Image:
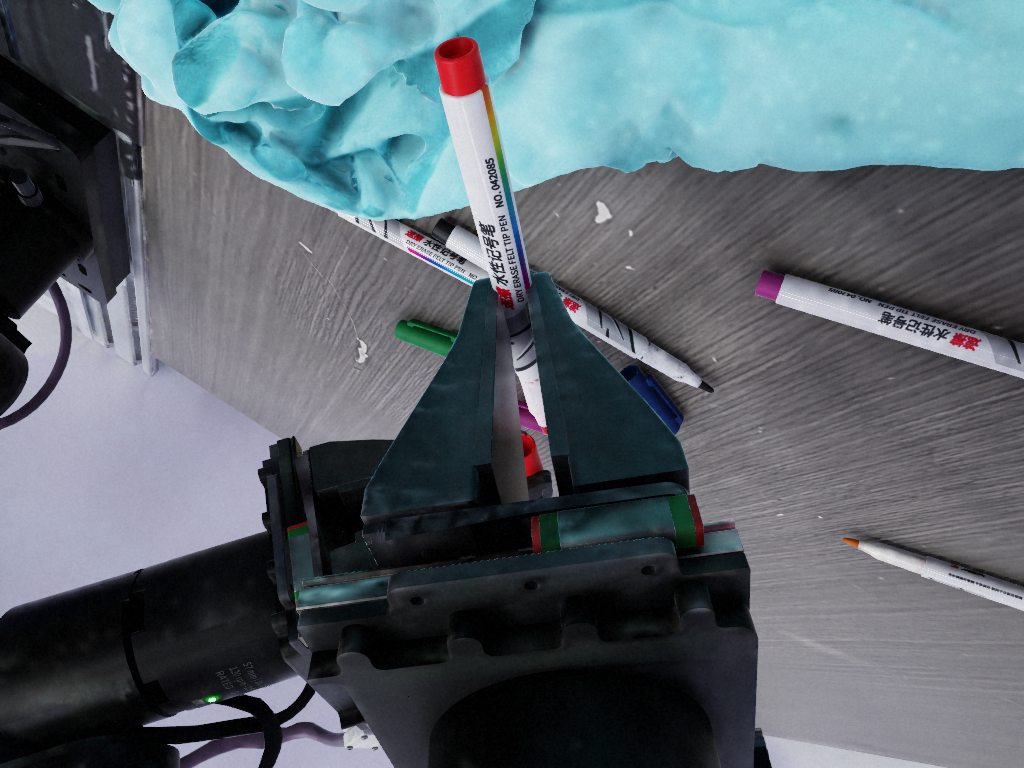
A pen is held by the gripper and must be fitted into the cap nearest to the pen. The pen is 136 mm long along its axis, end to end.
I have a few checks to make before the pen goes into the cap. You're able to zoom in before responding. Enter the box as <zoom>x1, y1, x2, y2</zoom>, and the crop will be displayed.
<zoom>470, 330, 630, 490</zoom>
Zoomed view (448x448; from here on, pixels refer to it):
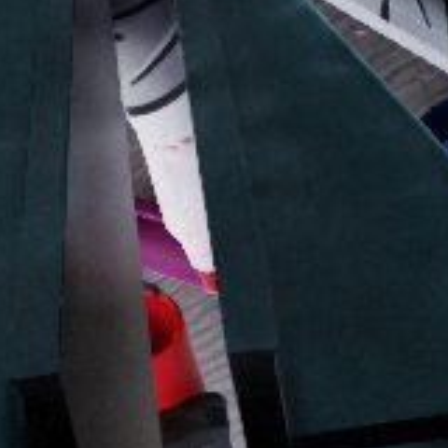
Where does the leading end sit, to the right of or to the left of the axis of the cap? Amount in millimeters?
10.1 mm right
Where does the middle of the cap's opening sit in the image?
[139, 325]
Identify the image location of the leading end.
[217, 289]
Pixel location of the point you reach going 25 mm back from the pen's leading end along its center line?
[187, 166]
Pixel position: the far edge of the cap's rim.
[132, 295]
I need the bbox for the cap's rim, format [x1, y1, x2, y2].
[103, 294, 176, 357]
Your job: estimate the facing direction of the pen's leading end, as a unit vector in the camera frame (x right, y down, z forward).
[0.16, 0.59, 0.79]
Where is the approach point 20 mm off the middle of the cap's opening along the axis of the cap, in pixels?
[111, 232]
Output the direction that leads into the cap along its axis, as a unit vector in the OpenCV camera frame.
[0.17, 0.60, 0.79]
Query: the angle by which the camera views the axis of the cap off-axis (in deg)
34
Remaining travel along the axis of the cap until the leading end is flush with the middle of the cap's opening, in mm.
6.1 mm
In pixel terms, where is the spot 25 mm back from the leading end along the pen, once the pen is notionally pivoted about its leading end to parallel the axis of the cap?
[187, 164]
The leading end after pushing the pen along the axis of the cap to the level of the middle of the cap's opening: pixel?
[223, 317]
